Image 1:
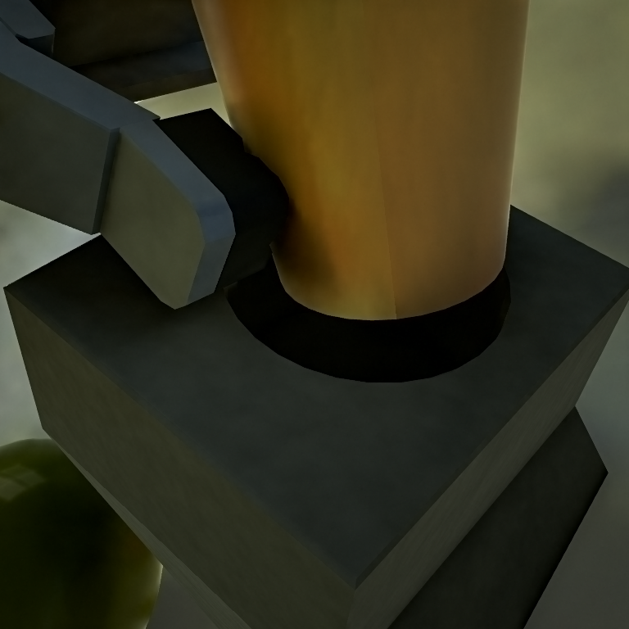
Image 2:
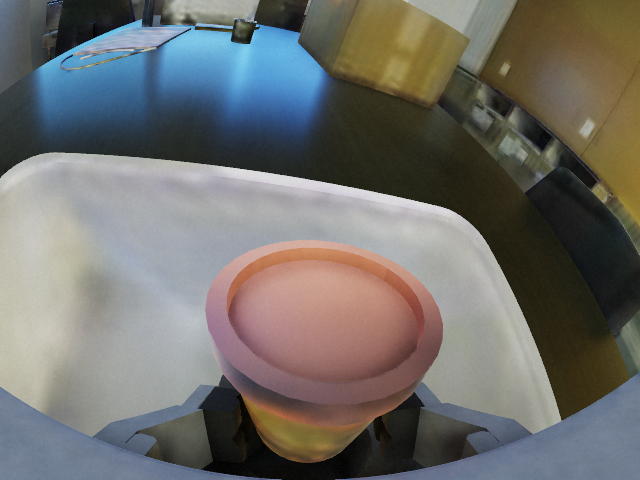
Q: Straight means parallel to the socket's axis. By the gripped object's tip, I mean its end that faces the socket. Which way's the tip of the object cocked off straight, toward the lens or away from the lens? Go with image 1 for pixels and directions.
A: Toward
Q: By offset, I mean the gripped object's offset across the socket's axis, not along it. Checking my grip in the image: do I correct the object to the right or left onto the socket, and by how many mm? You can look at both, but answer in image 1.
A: Left, 3.3 mm
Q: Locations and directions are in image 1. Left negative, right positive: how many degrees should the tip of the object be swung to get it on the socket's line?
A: -15°
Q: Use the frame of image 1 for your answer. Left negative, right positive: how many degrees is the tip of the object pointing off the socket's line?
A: 15°
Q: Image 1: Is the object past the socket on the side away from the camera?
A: No
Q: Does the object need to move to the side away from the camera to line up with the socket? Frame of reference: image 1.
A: Yes
